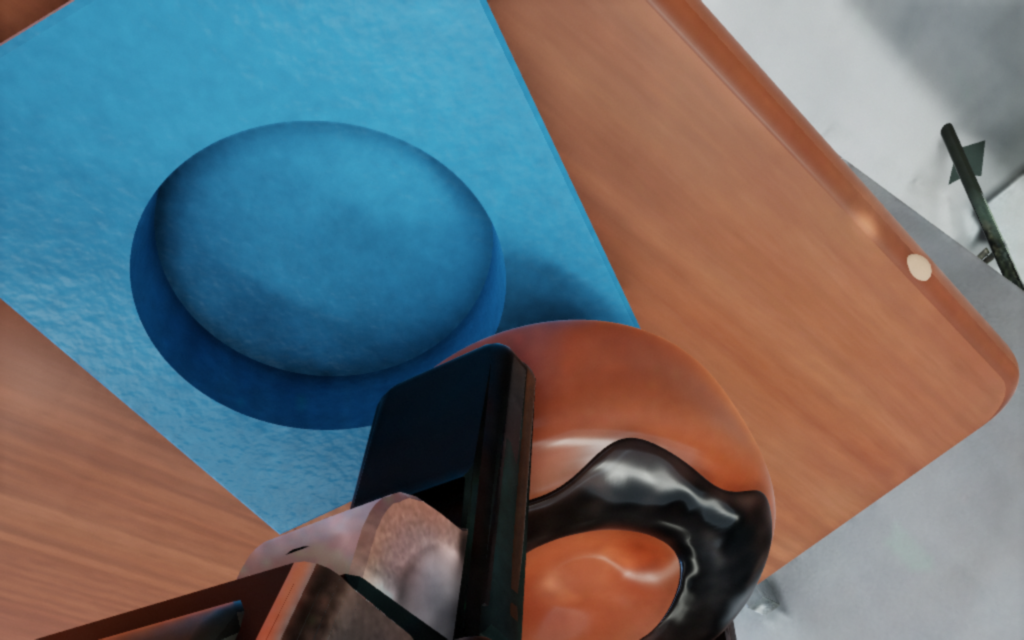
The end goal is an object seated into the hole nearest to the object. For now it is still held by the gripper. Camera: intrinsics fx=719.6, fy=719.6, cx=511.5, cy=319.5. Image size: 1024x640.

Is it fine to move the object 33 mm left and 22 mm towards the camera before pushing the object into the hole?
Yes. It's already straight, so go ahead.

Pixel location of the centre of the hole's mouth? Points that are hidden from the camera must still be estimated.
(328, 297)

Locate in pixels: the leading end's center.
(552, 461)

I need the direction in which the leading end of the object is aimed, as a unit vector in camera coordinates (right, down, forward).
[-0.14, -0.55, 0.82]

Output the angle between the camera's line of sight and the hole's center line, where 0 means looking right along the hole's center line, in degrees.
33

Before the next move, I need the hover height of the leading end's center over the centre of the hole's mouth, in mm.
24

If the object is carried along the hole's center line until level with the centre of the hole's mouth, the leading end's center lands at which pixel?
(525, 368)

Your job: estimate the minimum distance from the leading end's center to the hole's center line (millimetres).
40
